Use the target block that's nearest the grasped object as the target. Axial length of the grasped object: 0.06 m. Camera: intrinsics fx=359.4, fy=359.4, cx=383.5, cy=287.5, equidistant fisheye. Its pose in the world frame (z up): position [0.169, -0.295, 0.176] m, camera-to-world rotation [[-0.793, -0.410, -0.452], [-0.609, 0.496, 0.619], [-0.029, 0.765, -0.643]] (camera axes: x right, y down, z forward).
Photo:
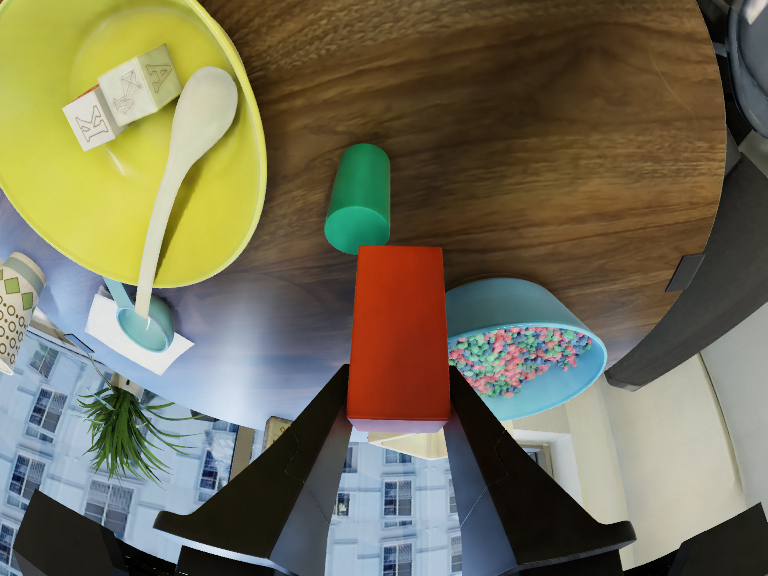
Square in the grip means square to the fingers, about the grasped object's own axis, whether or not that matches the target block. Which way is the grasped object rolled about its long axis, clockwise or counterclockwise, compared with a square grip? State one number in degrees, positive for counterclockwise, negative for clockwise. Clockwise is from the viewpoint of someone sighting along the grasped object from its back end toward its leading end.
0
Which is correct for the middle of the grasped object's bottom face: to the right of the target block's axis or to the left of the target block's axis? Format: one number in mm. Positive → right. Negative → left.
+18.4
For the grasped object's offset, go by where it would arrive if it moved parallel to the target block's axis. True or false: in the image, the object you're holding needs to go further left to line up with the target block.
True
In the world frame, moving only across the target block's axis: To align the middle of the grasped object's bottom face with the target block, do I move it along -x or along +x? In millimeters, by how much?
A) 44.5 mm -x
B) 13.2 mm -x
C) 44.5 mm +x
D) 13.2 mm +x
D
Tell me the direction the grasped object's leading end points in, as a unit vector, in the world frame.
[0.11, -0.15, -0.98]
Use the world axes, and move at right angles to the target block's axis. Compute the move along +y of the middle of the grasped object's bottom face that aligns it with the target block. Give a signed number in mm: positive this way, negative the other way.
+13.2
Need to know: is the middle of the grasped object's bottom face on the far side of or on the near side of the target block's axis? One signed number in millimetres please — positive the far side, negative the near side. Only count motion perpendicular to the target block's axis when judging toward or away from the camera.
-3.5
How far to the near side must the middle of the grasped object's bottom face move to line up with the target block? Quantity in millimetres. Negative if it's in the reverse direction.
-3.5
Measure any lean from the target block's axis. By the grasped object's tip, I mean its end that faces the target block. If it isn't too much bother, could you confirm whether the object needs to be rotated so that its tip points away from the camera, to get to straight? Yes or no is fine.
Yes
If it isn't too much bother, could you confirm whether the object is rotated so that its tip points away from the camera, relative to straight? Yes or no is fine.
No
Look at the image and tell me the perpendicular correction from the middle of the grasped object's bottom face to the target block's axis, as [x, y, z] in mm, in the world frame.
[13.2, 13.2, 0.0]
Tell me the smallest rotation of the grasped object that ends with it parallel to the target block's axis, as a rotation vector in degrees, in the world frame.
[8, 6, 0]
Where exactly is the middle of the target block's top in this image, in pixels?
[356, 232]
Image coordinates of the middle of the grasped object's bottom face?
[400, 267]
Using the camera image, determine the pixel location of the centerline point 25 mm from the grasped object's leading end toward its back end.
[399, 327]
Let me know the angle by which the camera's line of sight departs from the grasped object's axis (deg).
57 deg
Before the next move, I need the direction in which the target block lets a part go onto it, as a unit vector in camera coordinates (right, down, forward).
[0.03, -0.77, 0.64]
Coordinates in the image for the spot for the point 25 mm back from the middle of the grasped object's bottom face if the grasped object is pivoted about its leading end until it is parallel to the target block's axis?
[400, 321]
